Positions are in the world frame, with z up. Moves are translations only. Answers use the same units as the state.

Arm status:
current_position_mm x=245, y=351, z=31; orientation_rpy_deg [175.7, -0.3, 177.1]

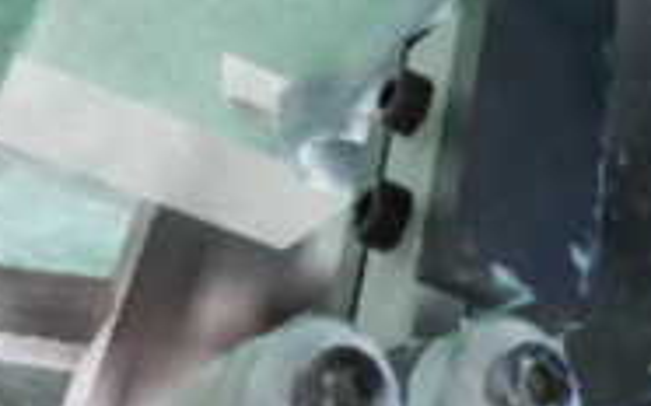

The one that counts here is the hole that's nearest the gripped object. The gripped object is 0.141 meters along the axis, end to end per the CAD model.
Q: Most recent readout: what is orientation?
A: [175.7, -0.3, 177.1]

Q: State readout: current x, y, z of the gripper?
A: x=245, y=351, z=31

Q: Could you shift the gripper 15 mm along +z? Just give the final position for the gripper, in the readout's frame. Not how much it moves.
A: x=245, y=351, z=46
